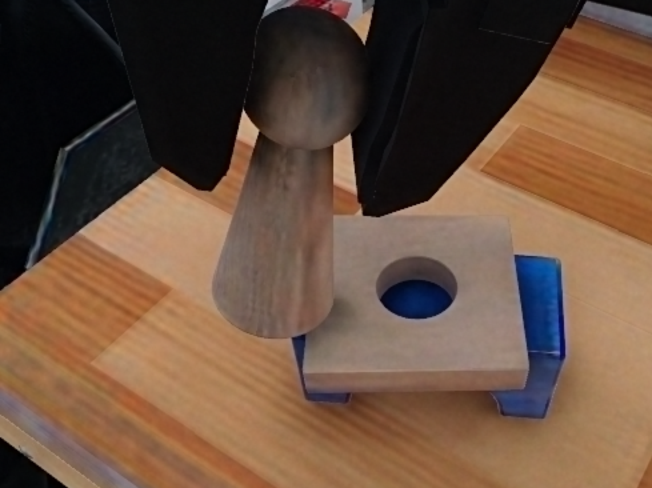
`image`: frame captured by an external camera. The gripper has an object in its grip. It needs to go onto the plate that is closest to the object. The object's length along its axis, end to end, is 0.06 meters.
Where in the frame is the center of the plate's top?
[415, 285]
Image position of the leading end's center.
[273, 291]
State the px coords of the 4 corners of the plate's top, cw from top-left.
[317, 214], [510, 213], [531, 369], [301, 371]
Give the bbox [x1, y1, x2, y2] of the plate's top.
[301, 213, 531, 371]
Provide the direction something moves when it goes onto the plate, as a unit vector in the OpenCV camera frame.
[-0.02, 0.62, 0.78]
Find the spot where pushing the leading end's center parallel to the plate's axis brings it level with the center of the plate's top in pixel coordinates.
[279, 315]
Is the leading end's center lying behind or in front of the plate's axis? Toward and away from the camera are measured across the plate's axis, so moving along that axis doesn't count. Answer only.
In front
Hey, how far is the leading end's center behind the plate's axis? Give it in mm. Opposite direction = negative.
-4.3
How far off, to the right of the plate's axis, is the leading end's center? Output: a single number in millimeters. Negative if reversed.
-29.1
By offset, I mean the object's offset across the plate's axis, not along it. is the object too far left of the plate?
yes
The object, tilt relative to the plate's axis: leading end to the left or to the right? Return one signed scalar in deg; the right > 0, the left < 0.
-13
